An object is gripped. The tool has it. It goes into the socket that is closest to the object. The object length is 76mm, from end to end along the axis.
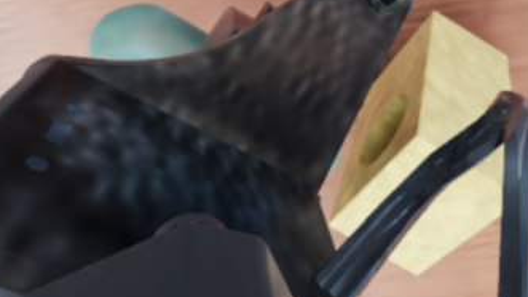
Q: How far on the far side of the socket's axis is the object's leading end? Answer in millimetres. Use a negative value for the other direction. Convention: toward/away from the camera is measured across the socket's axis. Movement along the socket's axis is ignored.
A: -0.7
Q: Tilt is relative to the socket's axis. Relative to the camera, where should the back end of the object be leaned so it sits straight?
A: Away from the camera
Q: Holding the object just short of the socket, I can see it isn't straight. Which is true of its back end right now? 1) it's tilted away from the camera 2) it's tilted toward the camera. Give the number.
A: 2
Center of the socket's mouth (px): (382, 130)
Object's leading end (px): (333, 163)
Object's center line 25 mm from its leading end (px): (263, 120)
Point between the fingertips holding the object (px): (221, 94)
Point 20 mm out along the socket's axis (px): (327, 97)
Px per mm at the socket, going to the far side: 0.9
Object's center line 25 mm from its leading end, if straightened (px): (261, 120)
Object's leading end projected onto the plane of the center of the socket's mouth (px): (358, 177)
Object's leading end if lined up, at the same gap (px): (358, 116)
